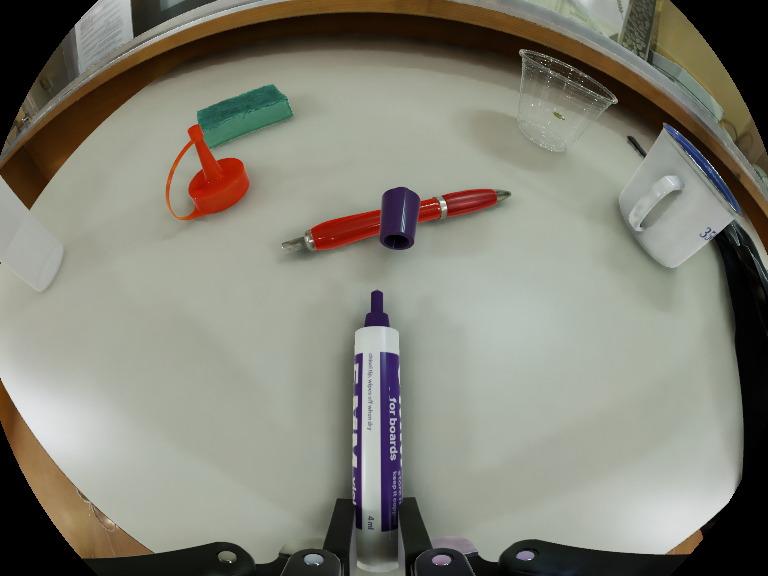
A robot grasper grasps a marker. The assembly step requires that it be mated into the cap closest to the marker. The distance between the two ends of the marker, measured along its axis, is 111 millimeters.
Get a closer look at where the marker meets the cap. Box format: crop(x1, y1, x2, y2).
crop(290, 210, 460, 380)
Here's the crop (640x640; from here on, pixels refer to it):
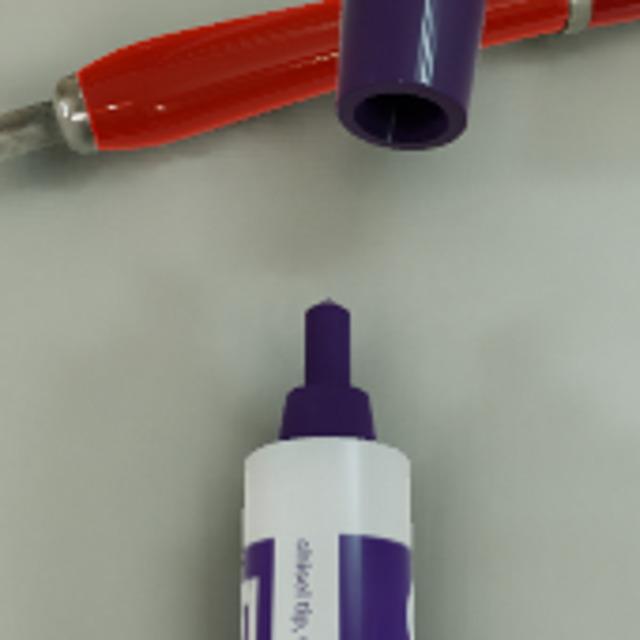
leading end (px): [327, 298]
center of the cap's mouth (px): [401, 119]
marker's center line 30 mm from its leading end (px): [327, 565]
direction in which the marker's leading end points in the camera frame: [-0.01, -0.89, 0.46]
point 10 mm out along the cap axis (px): [393, 194]
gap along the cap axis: 22.0 mm
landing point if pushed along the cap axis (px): [350, 127]

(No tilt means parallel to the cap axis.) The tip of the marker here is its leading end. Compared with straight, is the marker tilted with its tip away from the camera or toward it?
It's tilted with its tip away from the camera.

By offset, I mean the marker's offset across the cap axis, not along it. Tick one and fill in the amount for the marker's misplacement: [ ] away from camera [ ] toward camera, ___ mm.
Away from camera, 3.4 mm

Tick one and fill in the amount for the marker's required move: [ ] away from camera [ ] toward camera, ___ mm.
Toward camera, 3.4 mm

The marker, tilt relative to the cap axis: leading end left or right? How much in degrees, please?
left, 7 degrees

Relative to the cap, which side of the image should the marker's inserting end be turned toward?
Right
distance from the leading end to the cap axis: 6.7 mm
